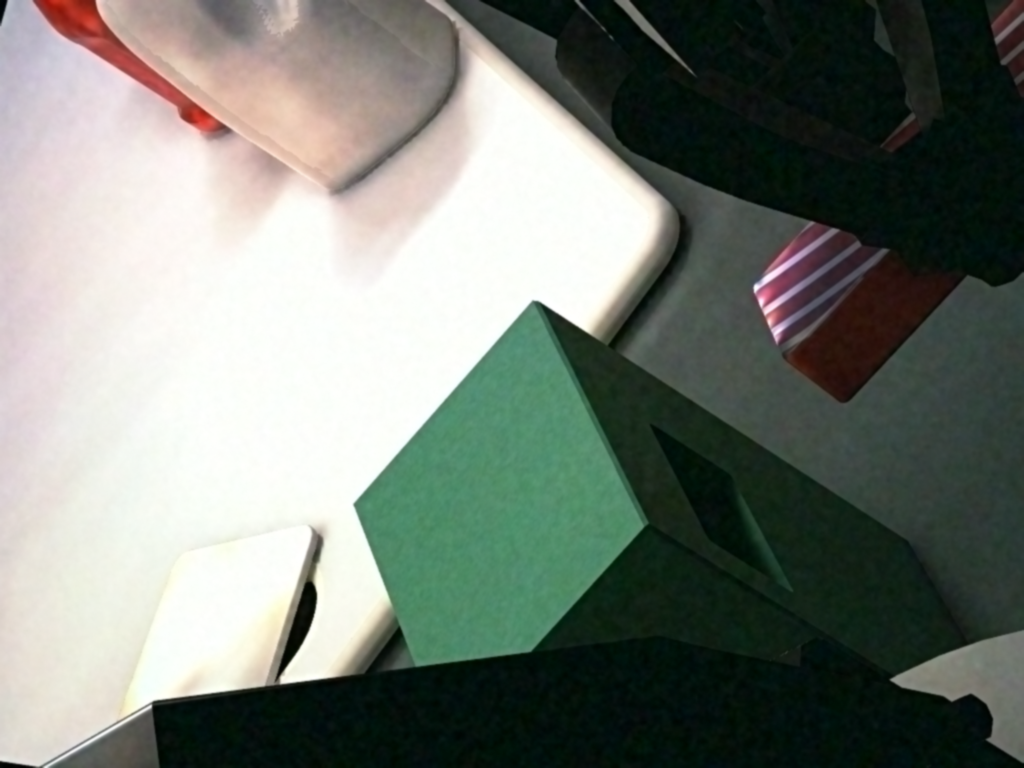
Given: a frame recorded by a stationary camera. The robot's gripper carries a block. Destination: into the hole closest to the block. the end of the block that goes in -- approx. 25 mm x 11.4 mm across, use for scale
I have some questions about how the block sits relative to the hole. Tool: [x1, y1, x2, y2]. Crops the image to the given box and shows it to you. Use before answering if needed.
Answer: [440, 160, 980, 700]
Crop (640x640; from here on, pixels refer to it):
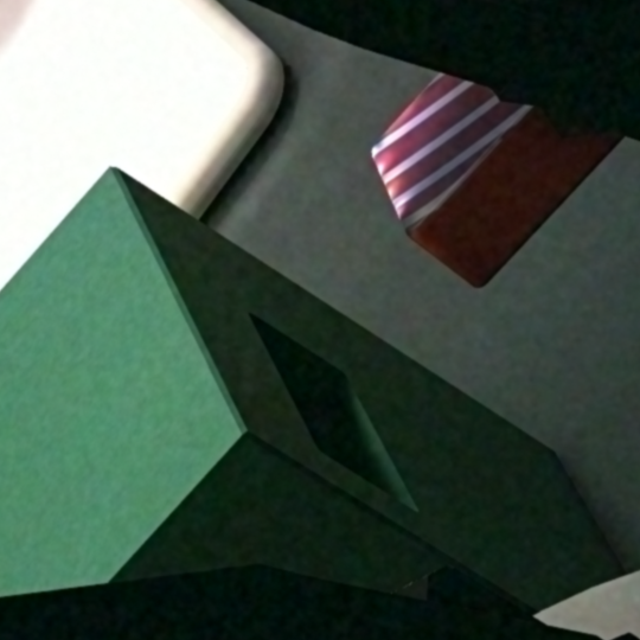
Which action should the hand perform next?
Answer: Turn the block 9° counterclockwise, as seen from its rear end. Shift the block 7 mm right and 8 mm to the near side. Then guide it straight in.
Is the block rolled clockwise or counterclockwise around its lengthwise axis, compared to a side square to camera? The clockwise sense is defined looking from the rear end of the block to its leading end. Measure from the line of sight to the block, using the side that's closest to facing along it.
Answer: Counterclockwise
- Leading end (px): (422, 220)
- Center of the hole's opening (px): (332, 410)
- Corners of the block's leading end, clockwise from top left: (367, 149), (437, 203), (479, 295), (406, 239)
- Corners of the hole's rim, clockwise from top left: (246, 310), (344, 372), (420, 514), (318, 450)
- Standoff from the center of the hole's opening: 22 mm
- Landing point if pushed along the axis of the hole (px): (299, 356)
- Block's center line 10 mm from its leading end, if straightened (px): (479, 157)
